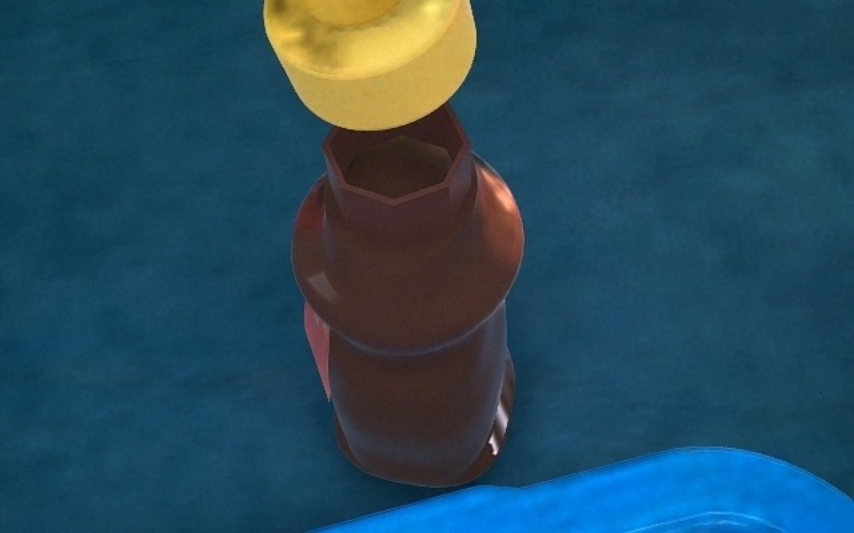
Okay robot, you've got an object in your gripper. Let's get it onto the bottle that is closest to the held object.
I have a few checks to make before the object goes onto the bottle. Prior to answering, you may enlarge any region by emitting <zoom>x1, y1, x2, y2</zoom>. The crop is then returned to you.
<zoom>230, 0, 540, 310</zoom>
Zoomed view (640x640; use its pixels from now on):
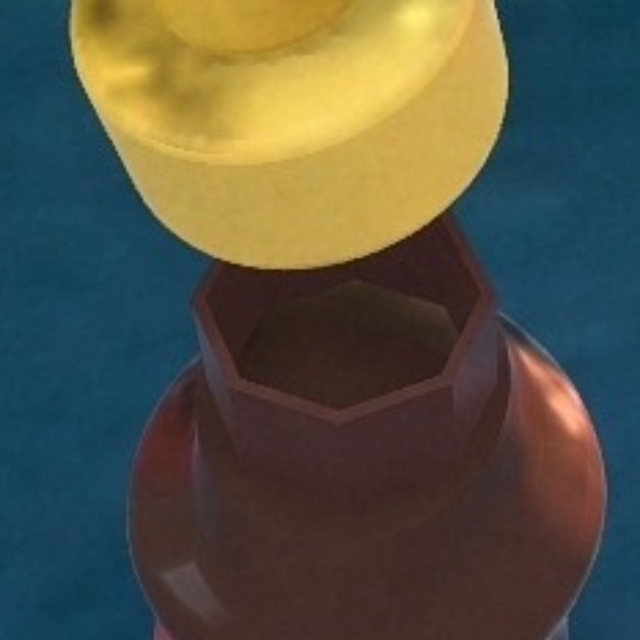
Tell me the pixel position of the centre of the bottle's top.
(344, 294)
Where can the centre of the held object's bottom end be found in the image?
(318, 114)
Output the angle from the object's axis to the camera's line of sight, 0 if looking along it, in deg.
41°
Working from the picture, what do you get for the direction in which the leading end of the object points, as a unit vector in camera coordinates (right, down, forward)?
[0.20, 0.44, 0.87]
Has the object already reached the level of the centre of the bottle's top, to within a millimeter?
no
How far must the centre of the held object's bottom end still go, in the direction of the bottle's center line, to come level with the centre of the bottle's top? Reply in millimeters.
19.4 mm
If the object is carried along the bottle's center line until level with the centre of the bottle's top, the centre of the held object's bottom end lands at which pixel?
(334, 249)
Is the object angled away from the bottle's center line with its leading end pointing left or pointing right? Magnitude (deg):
right, 9°
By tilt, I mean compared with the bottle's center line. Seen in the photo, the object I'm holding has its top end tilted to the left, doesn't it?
Yes
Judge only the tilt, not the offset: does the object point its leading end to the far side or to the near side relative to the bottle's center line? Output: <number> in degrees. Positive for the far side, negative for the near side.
2
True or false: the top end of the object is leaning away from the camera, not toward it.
False
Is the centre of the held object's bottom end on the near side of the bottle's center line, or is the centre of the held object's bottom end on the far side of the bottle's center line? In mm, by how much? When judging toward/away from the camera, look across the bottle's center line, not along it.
far side, 5.7 mm
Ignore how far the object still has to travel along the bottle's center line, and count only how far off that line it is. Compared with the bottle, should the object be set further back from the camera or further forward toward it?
Further forward
